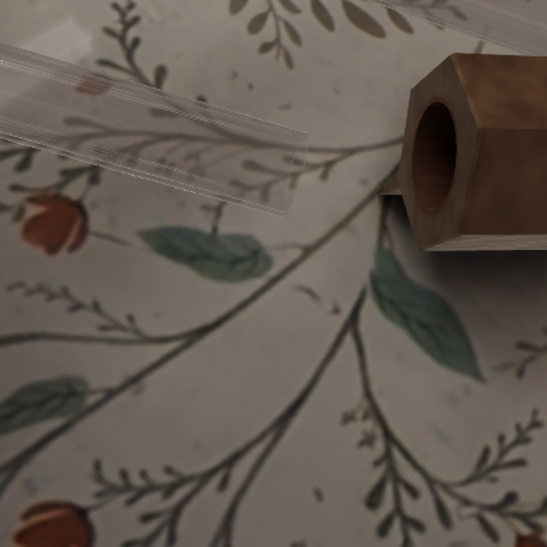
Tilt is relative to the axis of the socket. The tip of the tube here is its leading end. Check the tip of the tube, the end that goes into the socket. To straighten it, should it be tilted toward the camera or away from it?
Away from it
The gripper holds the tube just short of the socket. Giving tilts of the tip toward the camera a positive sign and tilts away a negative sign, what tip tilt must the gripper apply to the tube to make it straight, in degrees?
-6°
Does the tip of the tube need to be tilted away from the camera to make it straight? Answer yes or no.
yes
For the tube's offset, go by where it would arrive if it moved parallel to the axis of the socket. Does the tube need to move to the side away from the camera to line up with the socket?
No
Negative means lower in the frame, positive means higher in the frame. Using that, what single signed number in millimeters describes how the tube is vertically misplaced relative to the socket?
-3 mm
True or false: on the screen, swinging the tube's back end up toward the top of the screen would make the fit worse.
True
